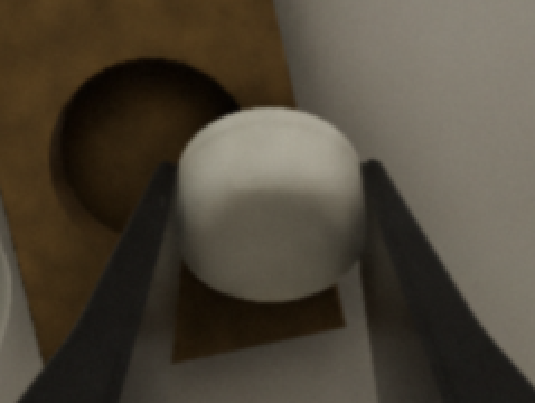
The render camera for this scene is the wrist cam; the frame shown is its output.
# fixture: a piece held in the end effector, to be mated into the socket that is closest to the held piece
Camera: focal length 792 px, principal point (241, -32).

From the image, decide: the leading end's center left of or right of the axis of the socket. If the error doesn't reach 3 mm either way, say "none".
right
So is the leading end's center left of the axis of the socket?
no
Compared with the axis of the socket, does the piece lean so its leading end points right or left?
left
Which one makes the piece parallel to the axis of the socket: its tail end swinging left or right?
left
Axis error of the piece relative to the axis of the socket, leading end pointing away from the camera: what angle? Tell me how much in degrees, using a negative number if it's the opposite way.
-26
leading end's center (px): (268, 179)
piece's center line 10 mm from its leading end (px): (270, 230)
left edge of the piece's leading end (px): (177, 169)
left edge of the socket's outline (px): (50, 142)
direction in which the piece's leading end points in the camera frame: [0.01, -0.49, 0.87]
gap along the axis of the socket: 9 mm
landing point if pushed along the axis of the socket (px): (267, 162)
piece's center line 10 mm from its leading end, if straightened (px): (270, 202)
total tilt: 26 degrees
